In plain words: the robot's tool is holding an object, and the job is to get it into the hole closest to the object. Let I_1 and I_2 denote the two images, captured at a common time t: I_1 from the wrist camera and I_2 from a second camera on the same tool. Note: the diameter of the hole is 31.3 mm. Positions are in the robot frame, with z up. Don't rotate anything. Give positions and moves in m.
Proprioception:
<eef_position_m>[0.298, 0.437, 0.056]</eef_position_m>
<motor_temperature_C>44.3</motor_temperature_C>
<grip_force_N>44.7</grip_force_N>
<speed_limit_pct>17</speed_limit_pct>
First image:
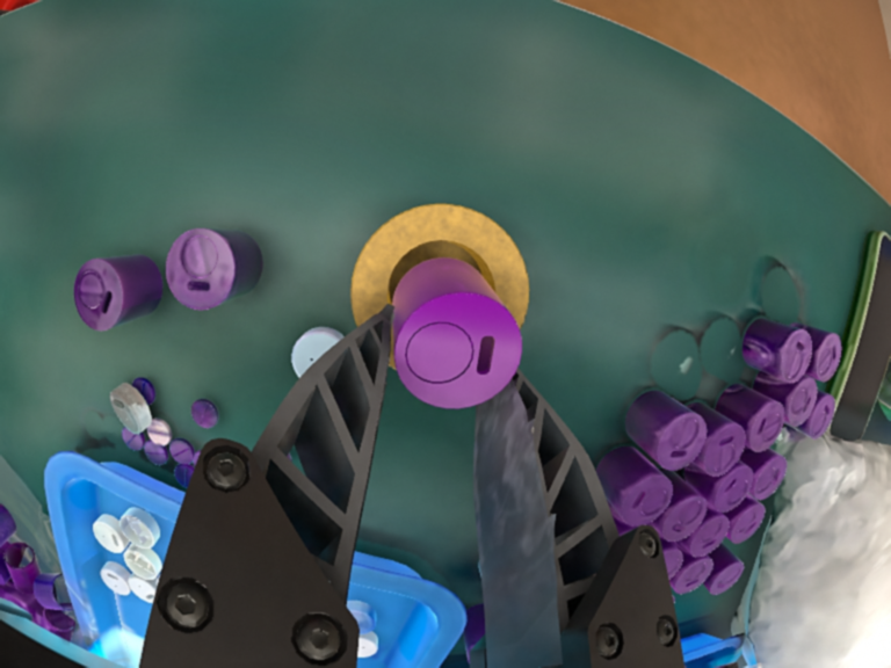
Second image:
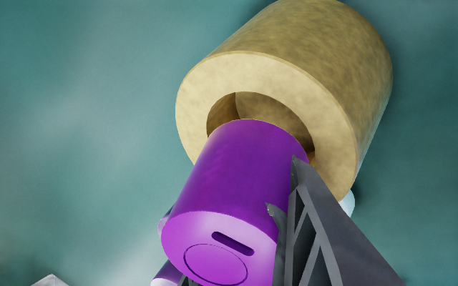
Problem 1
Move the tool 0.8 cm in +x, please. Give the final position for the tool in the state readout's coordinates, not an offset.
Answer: [0.306, 0.437, 0.056]
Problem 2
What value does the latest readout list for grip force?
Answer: 44.7 N
